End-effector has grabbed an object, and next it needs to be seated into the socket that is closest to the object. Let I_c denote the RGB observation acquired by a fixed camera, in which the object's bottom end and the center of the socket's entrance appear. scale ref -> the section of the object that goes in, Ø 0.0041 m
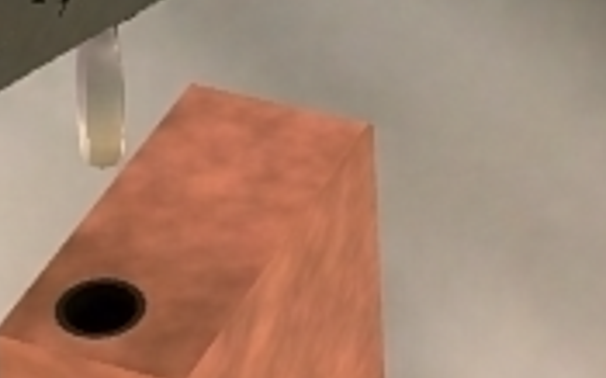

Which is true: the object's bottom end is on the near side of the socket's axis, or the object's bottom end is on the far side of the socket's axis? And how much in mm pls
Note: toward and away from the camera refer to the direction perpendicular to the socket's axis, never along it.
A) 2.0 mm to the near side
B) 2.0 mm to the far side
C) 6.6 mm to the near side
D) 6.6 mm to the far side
D
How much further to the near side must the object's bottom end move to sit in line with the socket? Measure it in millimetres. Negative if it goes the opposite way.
6.6
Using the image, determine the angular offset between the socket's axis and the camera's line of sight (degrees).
51
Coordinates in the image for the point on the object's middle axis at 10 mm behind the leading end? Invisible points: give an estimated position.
(100, 58)
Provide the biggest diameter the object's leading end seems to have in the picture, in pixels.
44
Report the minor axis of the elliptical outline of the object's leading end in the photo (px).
25
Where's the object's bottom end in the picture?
(102, 161)
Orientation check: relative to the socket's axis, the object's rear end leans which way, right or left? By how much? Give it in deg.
4 degrees right
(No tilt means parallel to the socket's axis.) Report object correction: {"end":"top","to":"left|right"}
{"end":"top","to":"left"}
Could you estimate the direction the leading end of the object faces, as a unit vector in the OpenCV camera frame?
[0.00, 0.86, 0.52]
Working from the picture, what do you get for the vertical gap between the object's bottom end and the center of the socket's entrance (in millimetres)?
9.8
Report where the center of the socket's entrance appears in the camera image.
(100, 308)
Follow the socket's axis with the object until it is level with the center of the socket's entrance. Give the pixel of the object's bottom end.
(112, 256)
